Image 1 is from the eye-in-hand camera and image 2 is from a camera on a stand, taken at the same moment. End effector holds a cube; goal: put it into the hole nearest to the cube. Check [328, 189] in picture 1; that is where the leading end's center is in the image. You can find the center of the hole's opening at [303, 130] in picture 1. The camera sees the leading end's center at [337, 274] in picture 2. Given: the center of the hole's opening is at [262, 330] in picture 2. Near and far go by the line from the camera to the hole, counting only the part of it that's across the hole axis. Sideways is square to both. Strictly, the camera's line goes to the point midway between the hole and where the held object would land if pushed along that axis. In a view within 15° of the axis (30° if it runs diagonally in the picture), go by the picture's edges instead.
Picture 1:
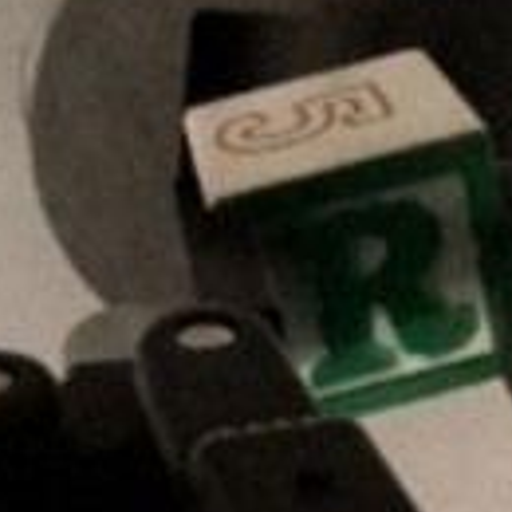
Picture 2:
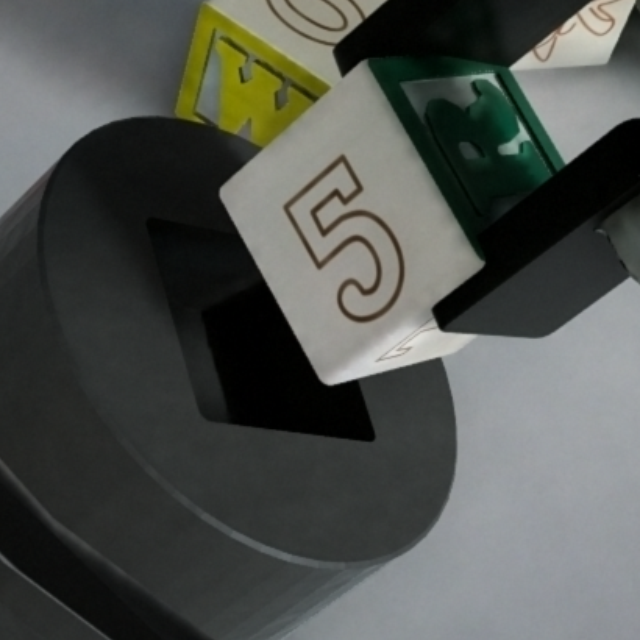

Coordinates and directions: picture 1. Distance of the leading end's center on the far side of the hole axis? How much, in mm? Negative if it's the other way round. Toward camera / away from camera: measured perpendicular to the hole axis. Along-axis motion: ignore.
+3.4
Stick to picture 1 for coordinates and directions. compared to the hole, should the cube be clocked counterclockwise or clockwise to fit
clockwise
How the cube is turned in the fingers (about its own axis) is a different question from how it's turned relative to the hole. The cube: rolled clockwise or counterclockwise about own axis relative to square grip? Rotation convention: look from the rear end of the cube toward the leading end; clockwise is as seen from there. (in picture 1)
counterclockwise
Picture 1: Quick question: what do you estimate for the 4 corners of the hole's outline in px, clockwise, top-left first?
[189, 8], [433, 19], [407, 244], [173, 239]
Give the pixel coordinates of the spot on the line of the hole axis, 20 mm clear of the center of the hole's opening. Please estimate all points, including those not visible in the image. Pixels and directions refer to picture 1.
[330, 183]
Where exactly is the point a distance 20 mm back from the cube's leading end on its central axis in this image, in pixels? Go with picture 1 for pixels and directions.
[356, 252]
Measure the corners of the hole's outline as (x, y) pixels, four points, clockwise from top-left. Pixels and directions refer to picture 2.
[143, 215], [315, 249], [378, 442], [201, 422]
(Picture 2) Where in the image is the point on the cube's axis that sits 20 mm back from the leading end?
[436, 195]
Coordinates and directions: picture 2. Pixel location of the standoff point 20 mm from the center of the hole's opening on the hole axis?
[354, 252]
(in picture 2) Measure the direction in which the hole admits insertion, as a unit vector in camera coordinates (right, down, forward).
[-0.63, 0.53, 0.56]
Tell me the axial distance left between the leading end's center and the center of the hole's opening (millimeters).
13.3
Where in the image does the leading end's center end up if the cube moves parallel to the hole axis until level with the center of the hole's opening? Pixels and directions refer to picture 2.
[277, 325]
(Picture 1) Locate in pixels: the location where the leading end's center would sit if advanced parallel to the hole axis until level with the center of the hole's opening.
[310, 153]
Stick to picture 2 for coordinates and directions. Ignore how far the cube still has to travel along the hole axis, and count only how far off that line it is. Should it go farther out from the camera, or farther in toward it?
Farther in toward the camera, 3.3 mm.
